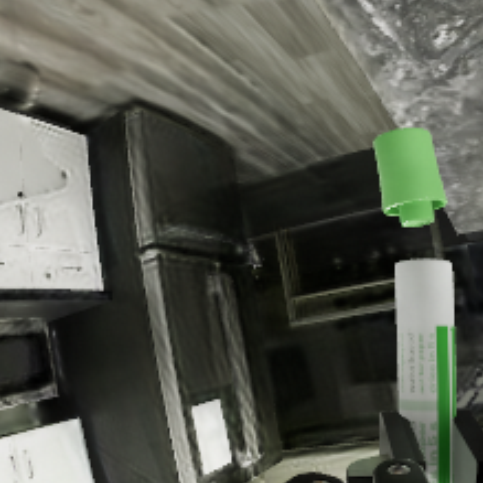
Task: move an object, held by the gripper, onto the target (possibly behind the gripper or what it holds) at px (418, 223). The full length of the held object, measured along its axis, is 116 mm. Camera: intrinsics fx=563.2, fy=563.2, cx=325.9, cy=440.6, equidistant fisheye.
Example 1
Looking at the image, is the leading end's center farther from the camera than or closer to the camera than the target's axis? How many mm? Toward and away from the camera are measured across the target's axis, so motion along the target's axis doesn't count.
Can't tell exactly from this view: probably between 2.0 mm closer and 12.0 mm farther. A closer look or another angle would help.

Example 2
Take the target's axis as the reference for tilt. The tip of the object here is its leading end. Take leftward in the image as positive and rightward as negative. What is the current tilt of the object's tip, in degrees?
-7°

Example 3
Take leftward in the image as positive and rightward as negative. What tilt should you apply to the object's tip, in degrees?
7°

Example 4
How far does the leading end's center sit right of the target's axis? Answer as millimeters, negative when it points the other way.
-0.6

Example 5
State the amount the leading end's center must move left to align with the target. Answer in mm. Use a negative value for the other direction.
-0.6
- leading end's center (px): (423, 262)
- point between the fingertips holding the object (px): (424, 439)
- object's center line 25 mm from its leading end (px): (426, 346)
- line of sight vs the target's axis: 78°
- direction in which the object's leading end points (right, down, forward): [-0.04, -0.99, -0.17]
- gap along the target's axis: 11.1 mm
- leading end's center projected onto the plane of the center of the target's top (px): (416, 226)
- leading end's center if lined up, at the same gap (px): (424, 260)
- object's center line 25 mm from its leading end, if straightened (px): (436, 346)
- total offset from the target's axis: 4.8 mm
